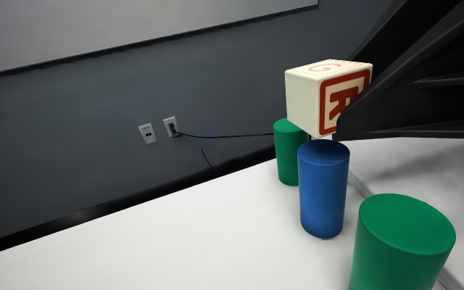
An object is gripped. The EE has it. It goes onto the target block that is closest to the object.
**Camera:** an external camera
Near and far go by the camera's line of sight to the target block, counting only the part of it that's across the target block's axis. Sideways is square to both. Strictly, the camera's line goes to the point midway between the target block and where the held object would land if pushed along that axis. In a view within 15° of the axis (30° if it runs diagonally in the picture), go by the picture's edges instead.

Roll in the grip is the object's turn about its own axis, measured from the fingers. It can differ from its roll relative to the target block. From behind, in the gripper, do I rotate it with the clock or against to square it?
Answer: with
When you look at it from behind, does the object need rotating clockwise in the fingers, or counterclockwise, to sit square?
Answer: clockwise
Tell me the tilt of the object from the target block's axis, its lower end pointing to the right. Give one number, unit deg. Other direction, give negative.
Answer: 1
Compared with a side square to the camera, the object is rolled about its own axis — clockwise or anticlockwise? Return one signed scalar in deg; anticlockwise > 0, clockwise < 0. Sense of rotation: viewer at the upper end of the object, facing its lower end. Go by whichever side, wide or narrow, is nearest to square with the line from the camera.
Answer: 35
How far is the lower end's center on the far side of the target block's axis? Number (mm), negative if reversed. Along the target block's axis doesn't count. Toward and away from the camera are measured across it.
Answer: -0.1
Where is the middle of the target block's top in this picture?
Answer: (322, 150)
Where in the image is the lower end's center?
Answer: (322, 122)
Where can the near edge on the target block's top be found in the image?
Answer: (322, 164)
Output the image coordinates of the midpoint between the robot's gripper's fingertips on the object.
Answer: (323, 117)
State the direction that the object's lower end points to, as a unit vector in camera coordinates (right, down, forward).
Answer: [0.19, 0.86, 0.47]
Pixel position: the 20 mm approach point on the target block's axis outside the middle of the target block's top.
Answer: (323, 119)
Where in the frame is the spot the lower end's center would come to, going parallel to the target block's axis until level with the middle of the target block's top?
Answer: (322, 150)
